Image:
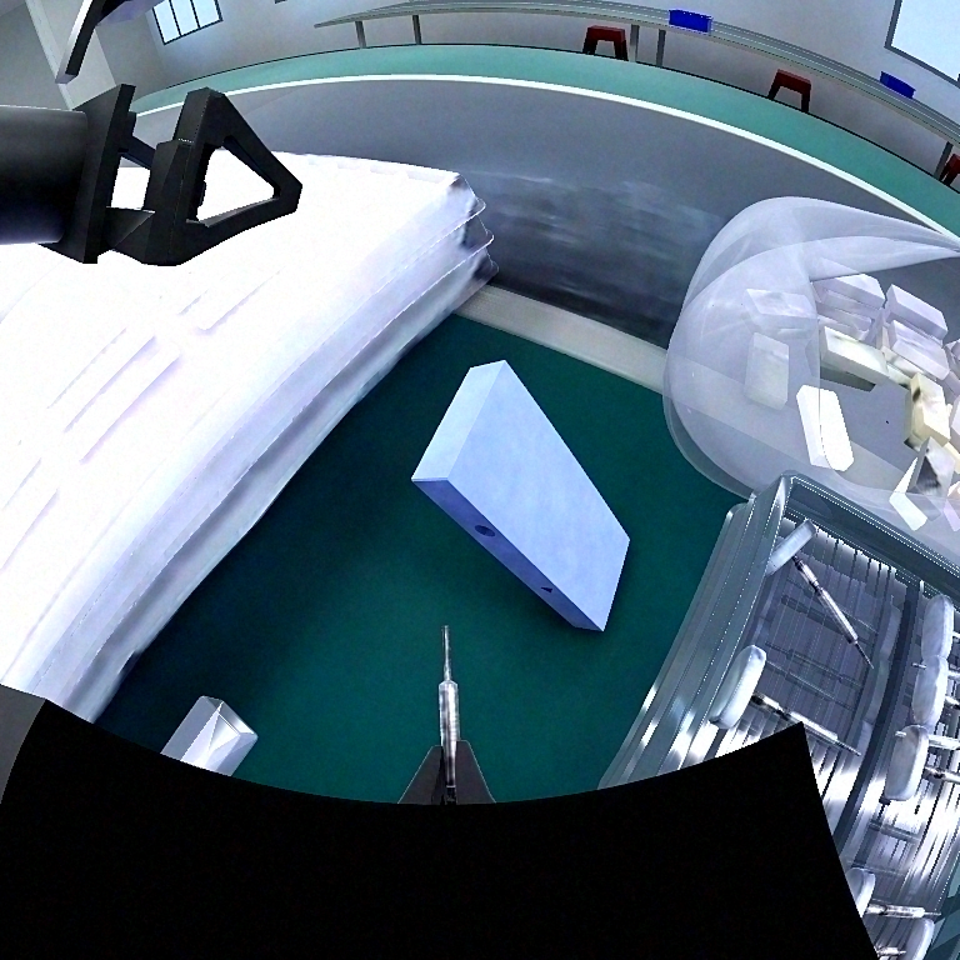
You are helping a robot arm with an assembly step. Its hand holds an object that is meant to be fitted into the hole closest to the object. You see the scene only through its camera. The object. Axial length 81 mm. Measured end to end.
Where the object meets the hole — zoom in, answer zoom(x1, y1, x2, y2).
zoom(320, 480, 600, 760)
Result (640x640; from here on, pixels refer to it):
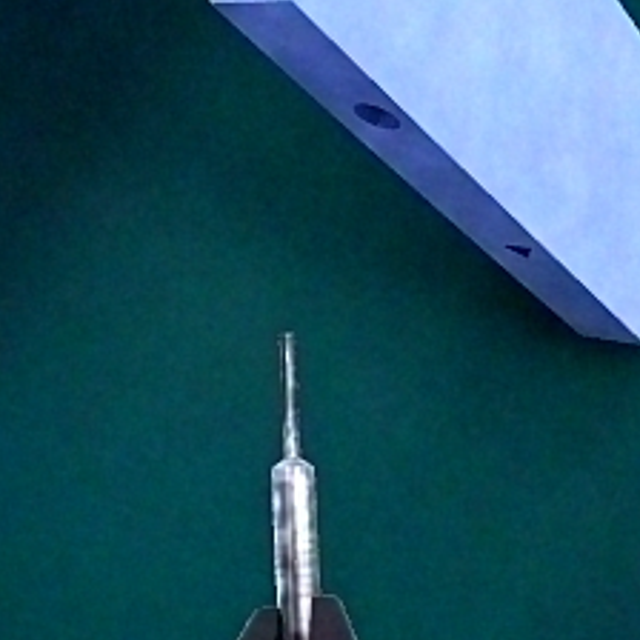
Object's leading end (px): [287, 331]
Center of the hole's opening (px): [376, 116]
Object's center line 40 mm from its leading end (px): [300, 619]
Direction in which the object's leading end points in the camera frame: [-0.06, -0.89, 0.46]
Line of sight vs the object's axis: 80°
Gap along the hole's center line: 34.8 mm
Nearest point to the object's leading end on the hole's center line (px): [285, 331]
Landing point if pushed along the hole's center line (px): [378, 117]
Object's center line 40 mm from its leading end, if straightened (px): [173, 595]
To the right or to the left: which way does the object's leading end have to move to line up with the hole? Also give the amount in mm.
Left, 0.2 mm
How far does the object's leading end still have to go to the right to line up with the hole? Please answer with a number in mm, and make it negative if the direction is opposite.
-0.2
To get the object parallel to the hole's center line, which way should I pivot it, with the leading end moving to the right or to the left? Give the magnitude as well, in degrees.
Right, 25°
